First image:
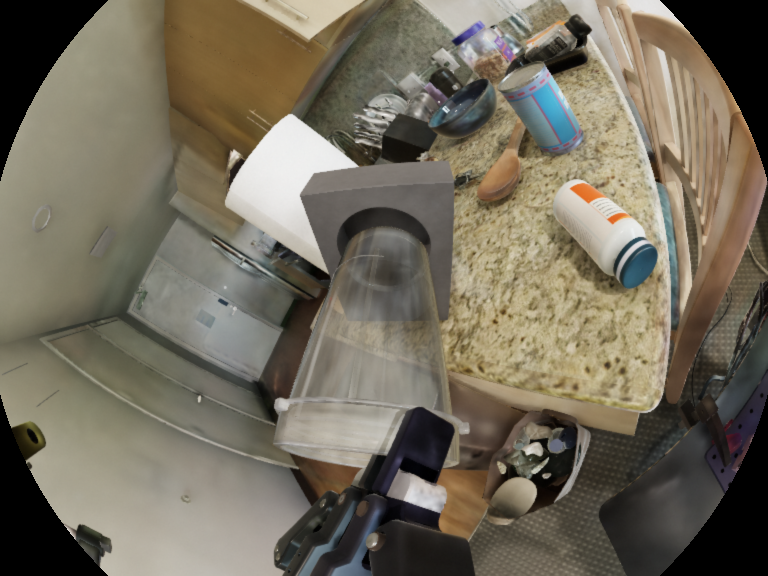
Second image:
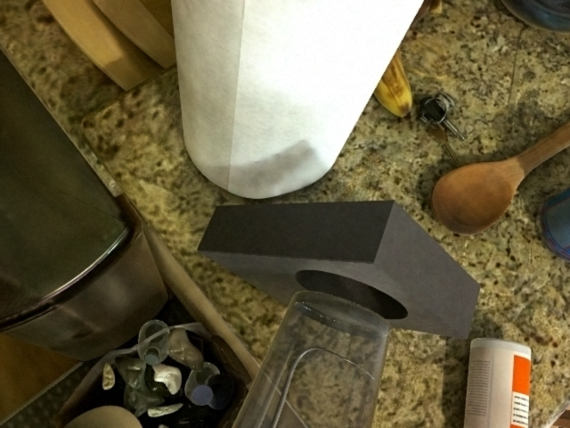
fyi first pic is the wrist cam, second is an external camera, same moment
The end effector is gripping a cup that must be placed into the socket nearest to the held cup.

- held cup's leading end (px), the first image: x=386, y=258
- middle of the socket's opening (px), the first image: x=383, y=247
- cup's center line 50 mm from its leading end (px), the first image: x=381, y=305
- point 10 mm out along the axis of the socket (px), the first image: x=382, y=255
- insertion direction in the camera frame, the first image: [0.09, -0.75, 0.66]
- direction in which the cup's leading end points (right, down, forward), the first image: [0.07, -0.75, 0.66]
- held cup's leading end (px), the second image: x=342, y=310
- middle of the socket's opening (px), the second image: x=349, y=295
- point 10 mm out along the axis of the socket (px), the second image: x=345, y=309
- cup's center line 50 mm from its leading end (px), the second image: x=319, y=380
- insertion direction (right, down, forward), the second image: [0.36, -0.87, 0.35]
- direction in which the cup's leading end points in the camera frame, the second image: [0.34, -0.88, 0.34]
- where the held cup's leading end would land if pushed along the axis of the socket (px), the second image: x=347, y=296
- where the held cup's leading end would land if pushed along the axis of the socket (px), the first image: x=387, y=251

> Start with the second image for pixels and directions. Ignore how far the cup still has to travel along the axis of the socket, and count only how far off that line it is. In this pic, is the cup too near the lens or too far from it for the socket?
Too far

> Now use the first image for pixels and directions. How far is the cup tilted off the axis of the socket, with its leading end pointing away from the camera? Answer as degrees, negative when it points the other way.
0

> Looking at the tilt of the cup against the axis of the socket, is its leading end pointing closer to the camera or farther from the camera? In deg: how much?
0°
